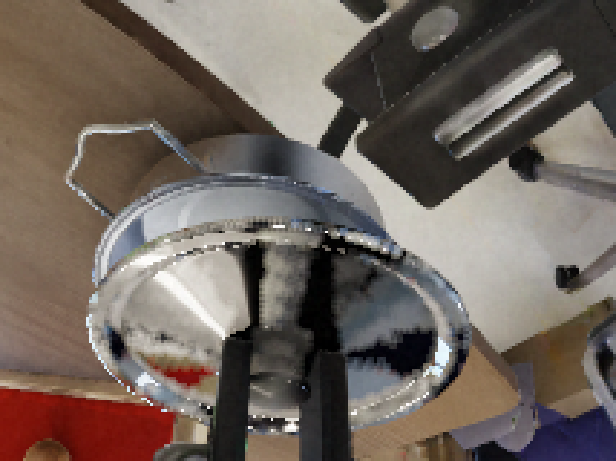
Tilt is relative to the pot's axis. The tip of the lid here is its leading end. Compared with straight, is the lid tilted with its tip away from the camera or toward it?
It's tilted with its tip toward the camera.
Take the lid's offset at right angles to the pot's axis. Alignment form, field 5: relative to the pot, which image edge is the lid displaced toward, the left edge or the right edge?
Right edge
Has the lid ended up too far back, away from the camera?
No
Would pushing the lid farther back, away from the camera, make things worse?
No
